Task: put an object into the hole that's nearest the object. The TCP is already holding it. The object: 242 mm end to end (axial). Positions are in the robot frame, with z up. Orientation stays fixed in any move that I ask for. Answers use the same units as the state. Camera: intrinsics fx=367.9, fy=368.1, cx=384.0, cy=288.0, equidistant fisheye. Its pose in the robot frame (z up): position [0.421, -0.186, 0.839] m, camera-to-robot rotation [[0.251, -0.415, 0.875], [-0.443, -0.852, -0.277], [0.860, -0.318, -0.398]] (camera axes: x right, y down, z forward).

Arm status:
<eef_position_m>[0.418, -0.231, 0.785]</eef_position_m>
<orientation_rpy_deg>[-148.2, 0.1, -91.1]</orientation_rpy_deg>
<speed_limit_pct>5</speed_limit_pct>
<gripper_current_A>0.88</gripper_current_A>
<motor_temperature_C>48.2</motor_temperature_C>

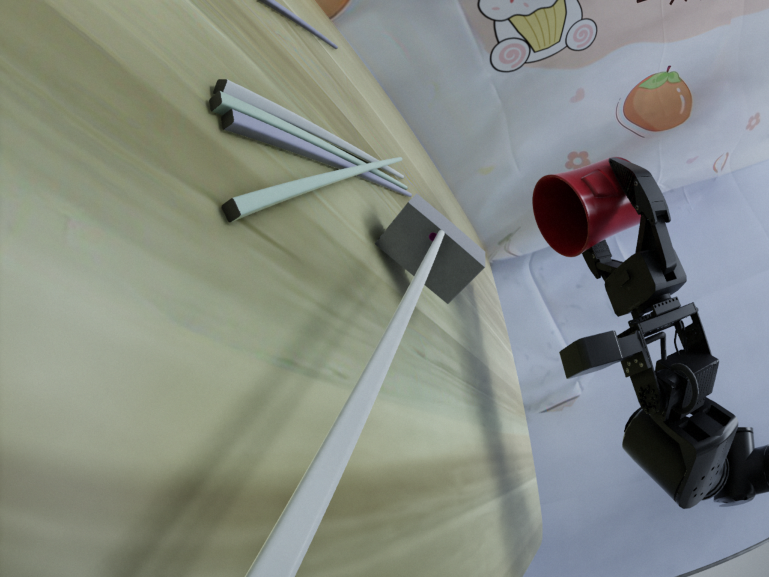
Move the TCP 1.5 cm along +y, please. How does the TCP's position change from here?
[0.000, 0.015, 0.000]

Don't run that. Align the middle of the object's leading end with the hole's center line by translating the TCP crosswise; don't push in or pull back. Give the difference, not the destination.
[0.000, -0.002, -0.007]
